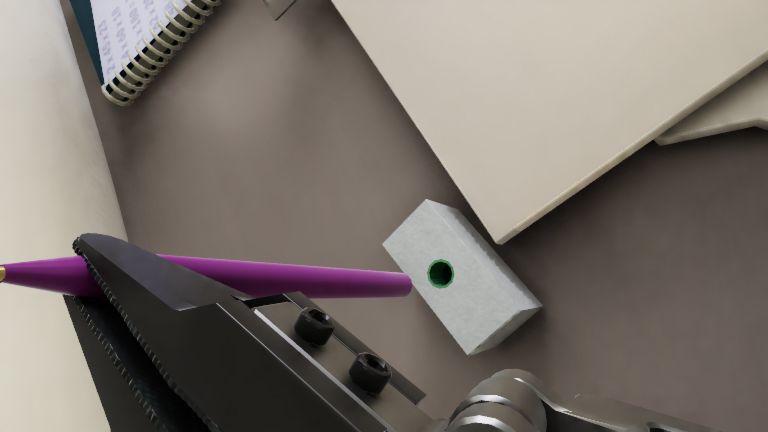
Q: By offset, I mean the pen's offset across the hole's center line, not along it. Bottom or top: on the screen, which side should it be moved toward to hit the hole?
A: top
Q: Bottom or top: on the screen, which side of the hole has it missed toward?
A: bottom
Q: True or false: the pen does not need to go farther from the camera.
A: True
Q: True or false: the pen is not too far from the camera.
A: False
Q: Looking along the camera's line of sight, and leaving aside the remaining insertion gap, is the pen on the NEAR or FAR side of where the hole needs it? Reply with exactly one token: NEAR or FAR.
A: FAR
